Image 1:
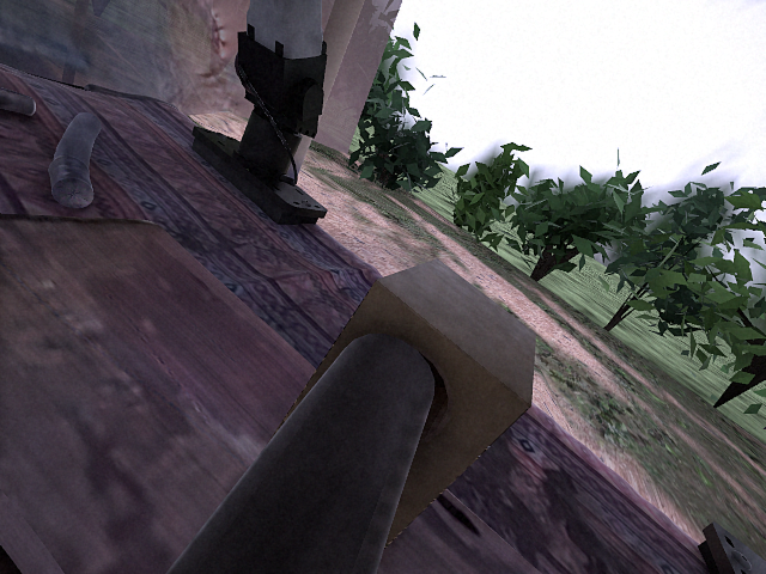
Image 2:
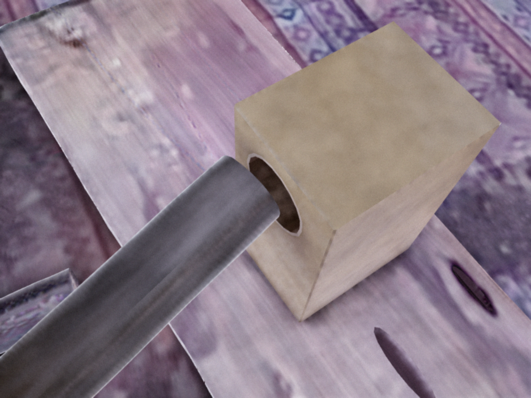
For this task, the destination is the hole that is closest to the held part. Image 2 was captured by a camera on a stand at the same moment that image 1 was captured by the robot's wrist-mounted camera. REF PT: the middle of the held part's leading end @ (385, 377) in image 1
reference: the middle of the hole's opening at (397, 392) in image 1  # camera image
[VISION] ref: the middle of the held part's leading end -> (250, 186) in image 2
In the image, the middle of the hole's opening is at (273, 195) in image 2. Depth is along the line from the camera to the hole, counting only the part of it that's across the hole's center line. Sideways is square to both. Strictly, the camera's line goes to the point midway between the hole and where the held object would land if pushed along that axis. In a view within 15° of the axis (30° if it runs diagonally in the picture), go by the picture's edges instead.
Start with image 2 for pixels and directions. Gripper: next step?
Swing the held part's rear end 12.6° toward the top of the picture and 2.7° to the near side, pivoting on its leading end. Move the held part 5 mm toward the bottom of the picture and 2 mm to the far side. Then push it straight in.
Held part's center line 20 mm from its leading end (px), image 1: (351, 441)
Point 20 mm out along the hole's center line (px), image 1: (360, 435)
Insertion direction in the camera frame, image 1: [0.39, -0.16, 0.90]
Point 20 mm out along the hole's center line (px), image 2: (214, 230)
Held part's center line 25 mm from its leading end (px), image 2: (184, 248)
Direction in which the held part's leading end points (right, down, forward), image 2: [0.70, -0.67, 0.23]
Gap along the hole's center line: 5 mm
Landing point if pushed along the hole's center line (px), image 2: (265, 177)
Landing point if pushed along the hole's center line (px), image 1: (393, 369)
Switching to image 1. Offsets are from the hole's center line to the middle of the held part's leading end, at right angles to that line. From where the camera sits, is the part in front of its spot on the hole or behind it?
in front
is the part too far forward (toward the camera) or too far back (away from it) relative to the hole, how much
too far forward, 4 mm
